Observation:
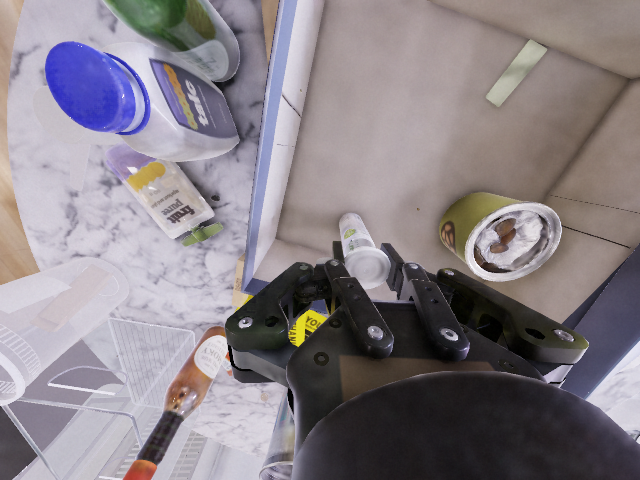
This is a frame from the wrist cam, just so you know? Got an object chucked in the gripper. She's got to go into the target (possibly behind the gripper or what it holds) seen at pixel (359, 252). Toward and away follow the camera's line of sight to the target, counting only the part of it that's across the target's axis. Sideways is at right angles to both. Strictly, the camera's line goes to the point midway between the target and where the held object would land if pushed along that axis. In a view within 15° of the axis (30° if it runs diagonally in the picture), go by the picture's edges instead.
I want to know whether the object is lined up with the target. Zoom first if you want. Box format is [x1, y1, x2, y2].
[310, 200, 410, 300]
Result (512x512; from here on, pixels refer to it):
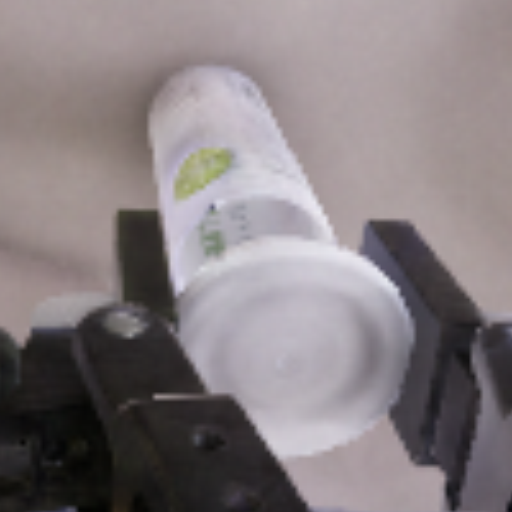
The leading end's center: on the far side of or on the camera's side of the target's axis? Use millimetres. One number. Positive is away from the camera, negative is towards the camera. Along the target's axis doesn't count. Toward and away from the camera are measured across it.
-9.5
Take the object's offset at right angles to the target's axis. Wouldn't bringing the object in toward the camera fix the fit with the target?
No
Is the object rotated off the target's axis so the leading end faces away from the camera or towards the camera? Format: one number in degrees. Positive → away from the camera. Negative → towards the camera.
-4
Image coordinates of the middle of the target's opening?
(255, 267)
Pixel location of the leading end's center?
(273, 318)
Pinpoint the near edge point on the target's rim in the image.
(233, 199)
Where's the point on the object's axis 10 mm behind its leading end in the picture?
(285, 358)
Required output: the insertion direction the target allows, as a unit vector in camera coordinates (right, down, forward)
[0.03, -0.39, 0.92]
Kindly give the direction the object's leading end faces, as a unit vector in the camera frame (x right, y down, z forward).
[0.02, -0.46, 0.89]
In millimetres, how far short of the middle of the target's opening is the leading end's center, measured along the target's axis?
34.5 mm
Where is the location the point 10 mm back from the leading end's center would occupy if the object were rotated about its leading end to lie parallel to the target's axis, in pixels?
(284, 353)
